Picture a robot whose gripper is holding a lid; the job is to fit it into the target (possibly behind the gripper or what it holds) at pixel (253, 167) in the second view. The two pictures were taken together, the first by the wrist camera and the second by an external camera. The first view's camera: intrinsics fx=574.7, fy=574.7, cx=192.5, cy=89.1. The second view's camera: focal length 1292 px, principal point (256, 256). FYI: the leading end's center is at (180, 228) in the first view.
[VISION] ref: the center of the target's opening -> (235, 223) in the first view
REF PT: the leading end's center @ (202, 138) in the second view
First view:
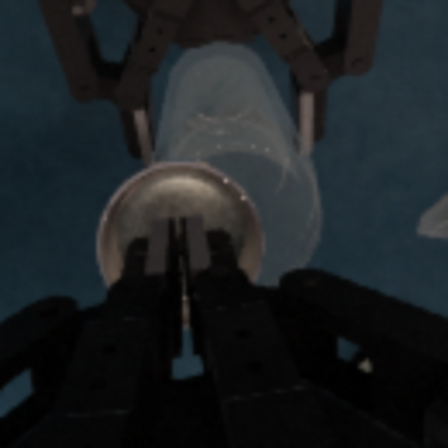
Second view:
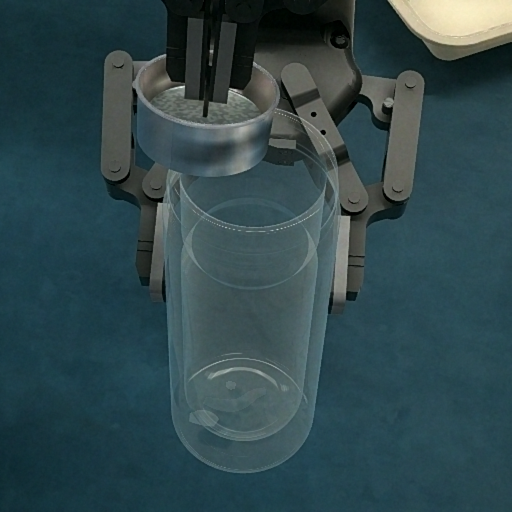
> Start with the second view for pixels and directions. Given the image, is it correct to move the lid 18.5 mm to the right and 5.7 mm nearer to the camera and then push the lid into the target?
No. Swing the lid's rear end 4° to the left and 15° nearer to the camera, pivoting on its leading end. Then make that move, and slide it straight in.
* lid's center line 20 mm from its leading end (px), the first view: (180, 243)
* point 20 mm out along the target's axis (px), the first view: (239, 253)
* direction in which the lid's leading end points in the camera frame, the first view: [-0.02, 0.01, 1.00]
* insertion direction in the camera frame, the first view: [0.01, -0.25, 0.97]
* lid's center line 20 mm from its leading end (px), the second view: (207, 91)
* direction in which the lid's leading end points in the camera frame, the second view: [-0.11, 0.77, 0.62]
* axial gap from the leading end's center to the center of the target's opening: 8.7 mm
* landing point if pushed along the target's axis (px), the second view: (202, 154)
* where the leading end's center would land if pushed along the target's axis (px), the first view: (181, 216)
